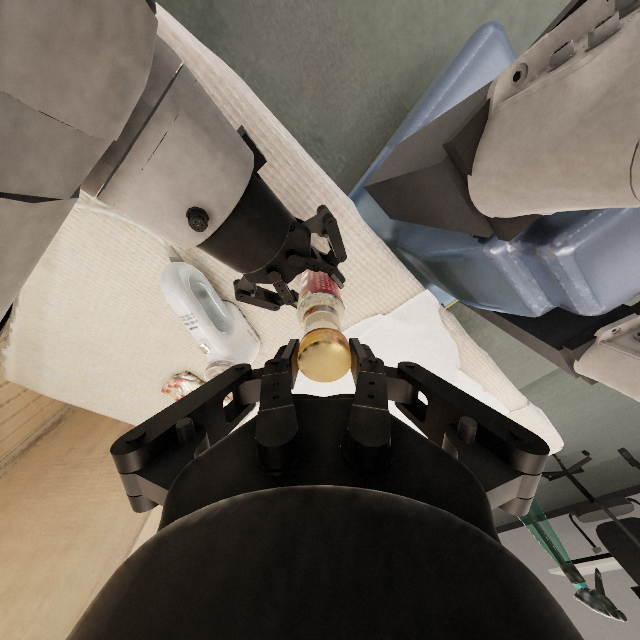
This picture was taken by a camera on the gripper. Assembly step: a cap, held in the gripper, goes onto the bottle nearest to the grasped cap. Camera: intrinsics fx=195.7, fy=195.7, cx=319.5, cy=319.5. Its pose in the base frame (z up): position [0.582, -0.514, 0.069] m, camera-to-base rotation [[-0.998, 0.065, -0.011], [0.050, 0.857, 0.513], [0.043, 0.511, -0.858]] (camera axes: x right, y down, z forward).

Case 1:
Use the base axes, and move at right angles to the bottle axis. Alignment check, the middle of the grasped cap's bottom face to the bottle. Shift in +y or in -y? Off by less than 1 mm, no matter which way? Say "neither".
+y
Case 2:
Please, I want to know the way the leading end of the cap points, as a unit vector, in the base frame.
[-0.06, 0.03, -1.00]
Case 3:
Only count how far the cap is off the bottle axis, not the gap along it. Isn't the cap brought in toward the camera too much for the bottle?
Yes
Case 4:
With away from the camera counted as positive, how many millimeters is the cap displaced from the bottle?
-3.3 mm
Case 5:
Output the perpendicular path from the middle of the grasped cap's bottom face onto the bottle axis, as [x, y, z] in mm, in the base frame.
[0.4, 3.3, 0.0]
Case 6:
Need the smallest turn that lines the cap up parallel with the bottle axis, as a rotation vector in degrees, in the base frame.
[-2, -4, 0]
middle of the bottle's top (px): (322, 335)
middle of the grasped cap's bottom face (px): (324, 348)
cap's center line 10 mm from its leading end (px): (324, 356)
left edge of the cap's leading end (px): (299, 349)
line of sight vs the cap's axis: 37°
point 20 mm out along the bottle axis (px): (323, 349)
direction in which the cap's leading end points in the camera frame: [0.02, -0.49, 0.87]
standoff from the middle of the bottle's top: 23.4 mm
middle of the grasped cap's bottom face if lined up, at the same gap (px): (324, 351)
